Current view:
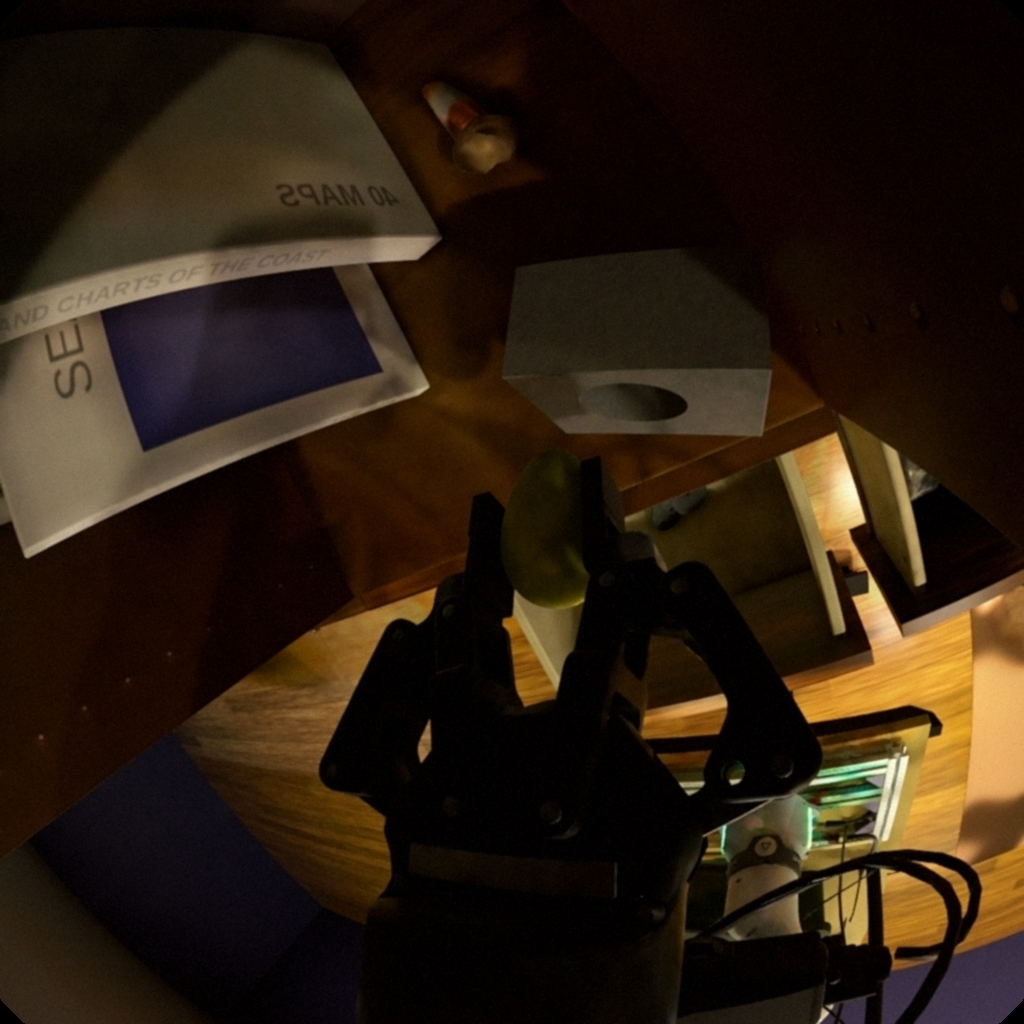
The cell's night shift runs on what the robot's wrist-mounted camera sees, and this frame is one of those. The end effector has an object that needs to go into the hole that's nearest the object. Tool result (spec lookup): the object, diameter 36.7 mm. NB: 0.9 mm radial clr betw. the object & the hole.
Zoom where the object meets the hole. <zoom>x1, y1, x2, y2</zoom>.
<zoom>260, 170, 750, 660</zoom>
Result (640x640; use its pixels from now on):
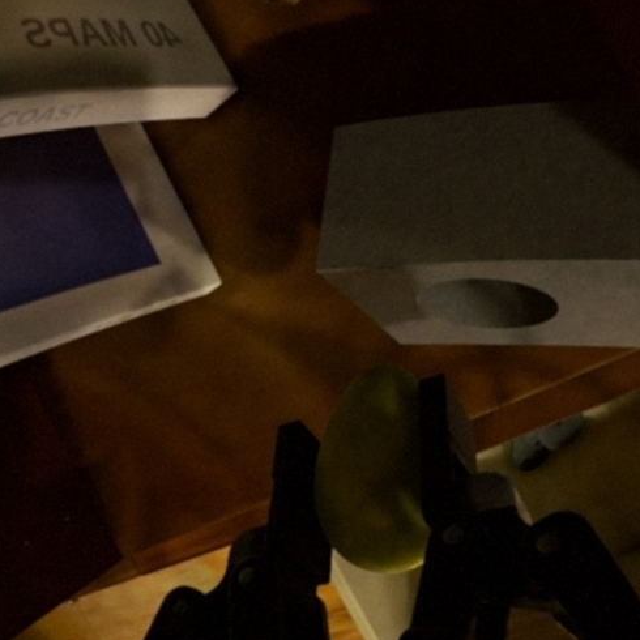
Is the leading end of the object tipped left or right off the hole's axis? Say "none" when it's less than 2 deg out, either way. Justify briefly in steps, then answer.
Leading end at x=384, y=364
50 mm back along its center line: x=388, y=557
If it were straight, that would be at x=363, y=556
The difference has a component of 25.3 px right
At about 3.95 px/mm, that's 25.3 / 3.95 = 6.4 mm
Its tail end leans asin(6.4 / 50) = 7° that way, so its leading end points left
Final answer: left
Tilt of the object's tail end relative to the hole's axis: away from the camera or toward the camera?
toward
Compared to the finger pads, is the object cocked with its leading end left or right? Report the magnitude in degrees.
9 deg right
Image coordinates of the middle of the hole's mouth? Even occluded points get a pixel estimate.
x=487, y=306
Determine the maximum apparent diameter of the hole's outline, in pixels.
142
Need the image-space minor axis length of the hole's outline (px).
49
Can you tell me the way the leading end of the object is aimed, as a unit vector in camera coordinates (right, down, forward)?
[-0.01, -0.99, 0.16]
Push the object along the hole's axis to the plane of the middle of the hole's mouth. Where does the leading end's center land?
x=390, y=296
